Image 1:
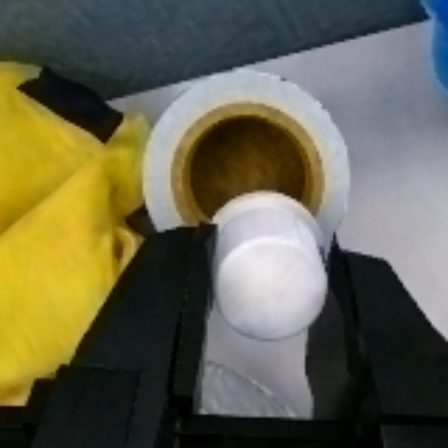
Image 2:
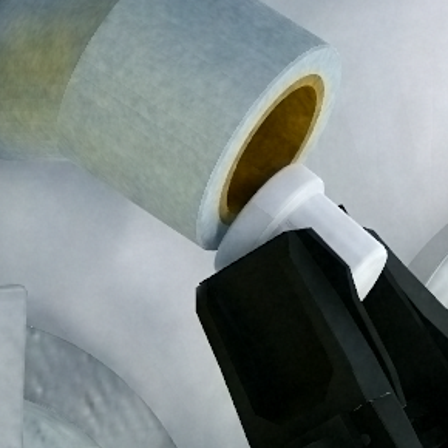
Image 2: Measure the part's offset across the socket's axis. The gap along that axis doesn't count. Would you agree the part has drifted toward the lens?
No
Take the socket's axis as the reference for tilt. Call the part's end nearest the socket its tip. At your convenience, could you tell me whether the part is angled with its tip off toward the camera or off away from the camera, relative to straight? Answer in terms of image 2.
Toward
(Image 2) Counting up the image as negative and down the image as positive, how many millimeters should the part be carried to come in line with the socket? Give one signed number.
-11.8 mm
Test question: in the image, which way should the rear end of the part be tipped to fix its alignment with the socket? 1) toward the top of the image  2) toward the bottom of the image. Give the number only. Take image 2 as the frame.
1
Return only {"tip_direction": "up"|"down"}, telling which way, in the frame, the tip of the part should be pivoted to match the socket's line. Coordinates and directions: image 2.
{"tip_direction": "down"}
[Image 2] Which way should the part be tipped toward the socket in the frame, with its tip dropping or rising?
dropping
